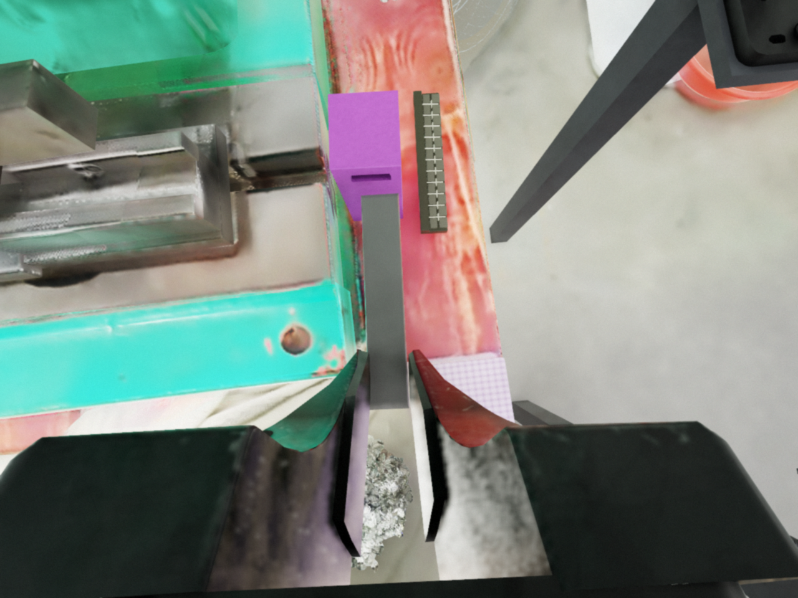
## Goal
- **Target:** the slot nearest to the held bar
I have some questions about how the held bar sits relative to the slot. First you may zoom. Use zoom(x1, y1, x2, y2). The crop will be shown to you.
zoom(260, 110, 470, 320)
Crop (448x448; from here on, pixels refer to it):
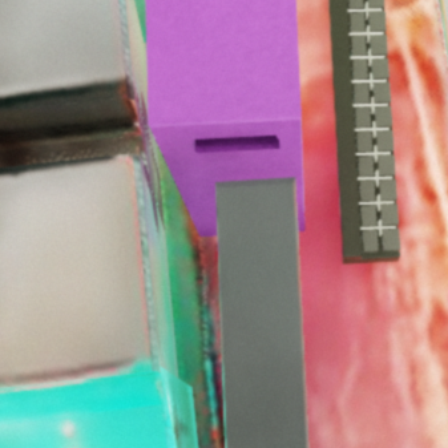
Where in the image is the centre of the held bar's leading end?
(255, 181)
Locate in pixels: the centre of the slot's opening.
(236, 144)
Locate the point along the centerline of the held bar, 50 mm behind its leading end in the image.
(265, 414)
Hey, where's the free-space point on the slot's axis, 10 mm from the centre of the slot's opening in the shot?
(237, 186)
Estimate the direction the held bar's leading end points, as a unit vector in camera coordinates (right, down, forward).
[-0.05, -0.99, 0.13]
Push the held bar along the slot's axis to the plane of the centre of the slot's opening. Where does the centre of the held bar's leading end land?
(253, 125)
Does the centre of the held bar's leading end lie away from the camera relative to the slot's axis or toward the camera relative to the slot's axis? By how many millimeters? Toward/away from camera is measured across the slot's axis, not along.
Toward, 8.8 mm
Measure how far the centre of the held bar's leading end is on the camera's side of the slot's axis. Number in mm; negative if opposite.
8.8
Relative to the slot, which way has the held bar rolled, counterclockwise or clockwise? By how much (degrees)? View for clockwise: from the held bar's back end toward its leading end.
Counterclockwise, 1°
